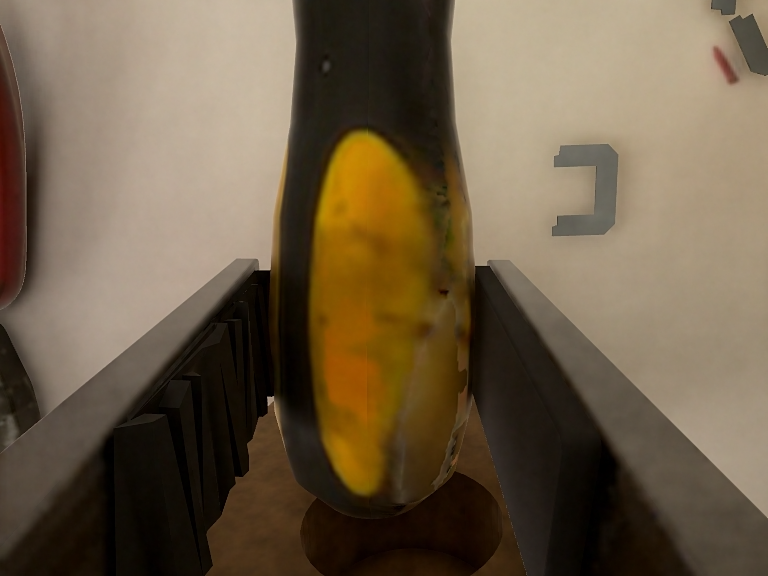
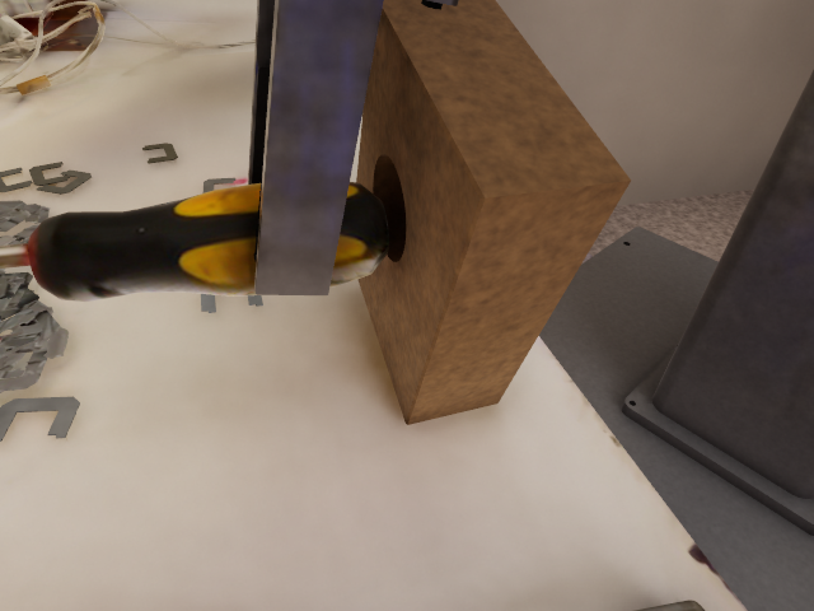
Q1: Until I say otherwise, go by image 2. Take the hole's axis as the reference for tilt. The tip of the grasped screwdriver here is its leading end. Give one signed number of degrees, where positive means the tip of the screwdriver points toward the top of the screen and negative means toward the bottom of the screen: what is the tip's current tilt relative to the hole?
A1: -2
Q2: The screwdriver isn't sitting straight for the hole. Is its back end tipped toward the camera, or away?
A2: Away
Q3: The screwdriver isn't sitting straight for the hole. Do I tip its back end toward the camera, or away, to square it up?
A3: Toward
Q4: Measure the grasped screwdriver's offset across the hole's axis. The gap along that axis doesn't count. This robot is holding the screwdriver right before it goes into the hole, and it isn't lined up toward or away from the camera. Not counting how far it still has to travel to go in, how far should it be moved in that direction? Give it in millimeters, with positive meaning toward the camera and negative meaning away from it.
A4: -2.1 mm
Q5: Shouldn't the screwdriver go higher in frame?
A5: Yes
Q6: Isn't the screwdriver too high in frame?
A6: No
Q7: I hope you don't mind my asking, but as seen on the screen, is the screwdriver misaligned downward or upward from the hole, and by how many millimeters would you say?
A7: Downward, 5.7 mm
